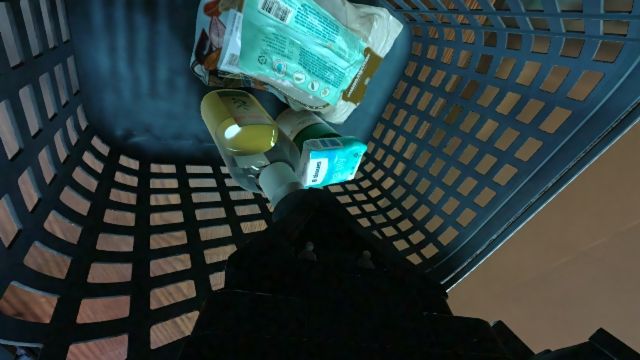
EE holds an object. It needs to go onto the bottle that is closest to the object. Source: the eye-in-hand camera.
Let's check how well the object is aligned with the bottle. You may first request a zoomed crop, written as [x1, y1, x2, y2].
[230, 150, 330, 250]
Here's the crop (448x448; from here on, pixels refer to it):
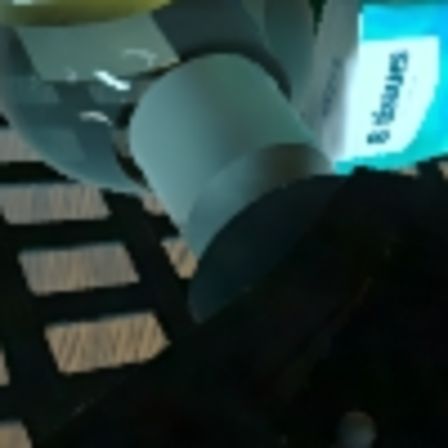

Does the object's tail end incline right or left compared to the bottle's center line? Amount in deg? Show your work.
Leading end at (292, 260)
10 mm back along its center line: (325, 308)
If it were straight, that would be at (324, 308)
The difference has a component of 0.4 px right
At about 7.27 px/mm, that's 0.4 / 7.27 = 0.1 mm
Its tail end leans asin(0.1 / 10) = 1° that way, so its leading end points left
Answer: Right, 1°

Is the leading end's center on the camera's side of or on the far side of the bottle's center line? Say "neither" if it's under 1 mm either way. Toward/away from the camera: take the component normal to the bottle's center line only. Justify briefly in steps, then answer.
Leading end at (292, 260), bottle at (266, 212)
Gap along the axis ≈ 14.4 mm
Pushed straight on, it lands at (251, 198)
Its miss has a component of 20.6 px towards the camera
Scale that way ≈ 4.13 px/mm
Offset = 20.6 / 4.13 = 5.0 mm
Answer: Camera's side

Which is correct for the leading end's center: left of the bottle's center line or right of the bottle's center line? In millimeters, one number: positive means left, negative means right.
0.7
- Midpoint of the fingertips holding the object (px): (363, 289)
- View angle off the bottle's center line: 50°
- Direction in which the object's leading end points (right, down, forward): [-0.52, -0.59, 0.62]
